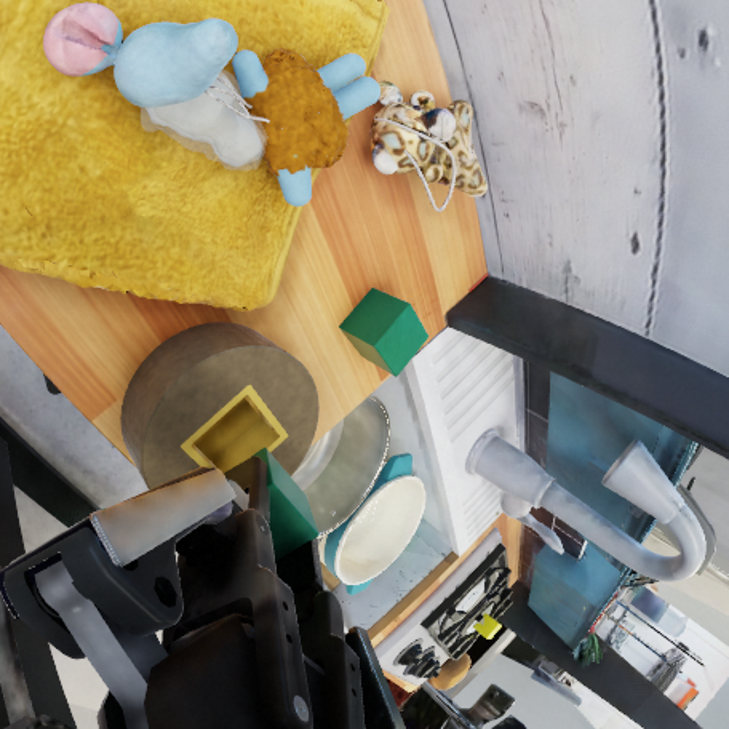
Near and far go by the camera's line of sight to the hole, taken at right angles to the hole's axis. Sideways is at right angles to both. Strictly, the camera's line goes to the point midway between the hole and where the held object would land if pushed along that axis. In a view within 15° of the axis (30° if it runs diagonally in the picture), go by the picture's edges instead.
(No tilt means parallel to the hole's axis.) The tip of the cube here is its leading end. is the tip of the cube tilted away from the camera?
yes
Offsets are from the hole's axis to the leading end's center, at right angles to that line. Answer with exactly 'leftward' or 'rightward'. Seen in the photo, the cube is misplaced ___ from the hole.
leftward
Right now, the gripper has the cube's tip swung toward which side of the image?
Right
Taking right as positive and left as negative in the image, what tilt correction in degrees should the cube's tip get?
-15°
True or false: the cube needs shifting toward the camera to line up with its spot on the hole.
True
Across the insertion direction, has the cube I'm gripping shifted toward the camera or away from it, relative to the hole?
It has shifted away from the camera.
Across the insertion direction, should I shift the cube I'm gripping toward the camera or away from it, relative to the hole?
I should shift it toward the camera.
